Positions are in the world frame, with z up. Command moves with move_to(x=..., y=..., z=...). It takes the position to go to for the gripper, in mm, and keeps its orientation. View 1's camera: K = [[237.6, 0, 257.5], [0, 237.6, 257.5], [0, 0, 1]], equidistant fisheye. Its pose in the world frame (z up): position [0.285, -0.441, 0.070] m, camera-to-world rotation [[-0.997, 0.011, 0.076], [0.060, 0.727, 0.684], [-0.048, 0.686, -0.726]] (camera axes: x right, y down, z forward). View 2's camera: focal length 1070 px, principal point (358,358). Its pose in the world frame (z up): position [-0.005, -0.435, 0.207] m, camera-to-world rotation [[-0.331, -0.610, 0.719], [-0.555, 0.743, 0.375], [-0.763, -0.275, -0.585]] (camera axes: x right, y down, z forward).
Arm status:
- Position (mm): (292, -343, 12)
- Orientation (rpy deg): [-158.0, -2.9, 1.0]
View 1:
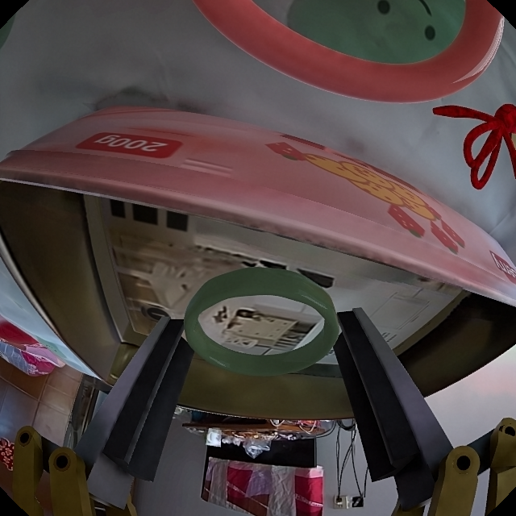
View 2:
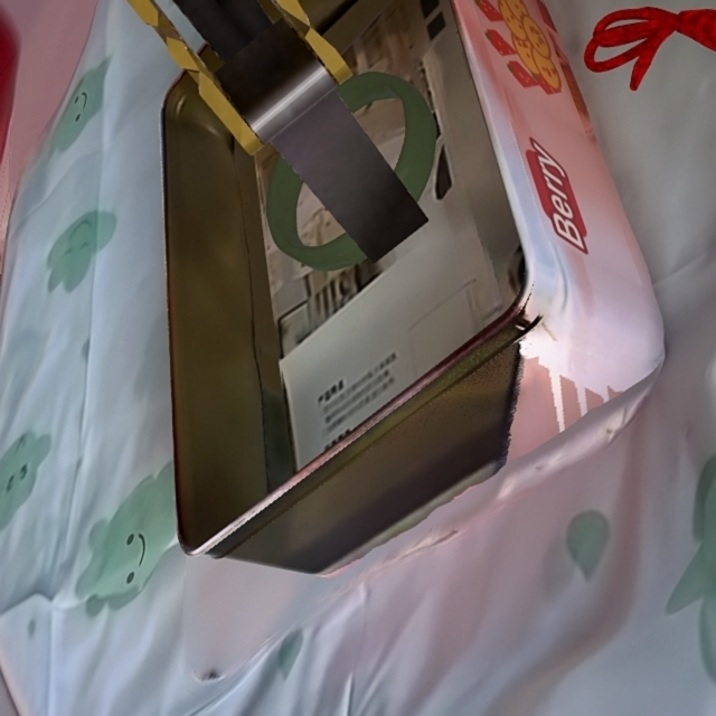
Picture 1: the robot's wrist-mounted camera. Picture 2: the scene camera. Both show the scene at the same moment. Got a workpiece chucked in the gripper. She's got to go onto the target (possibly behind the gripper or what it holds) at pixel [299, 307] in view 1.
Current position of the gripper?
(292, -343, 12)
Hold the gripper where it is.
move_to(x=292, y=-343, z=12)
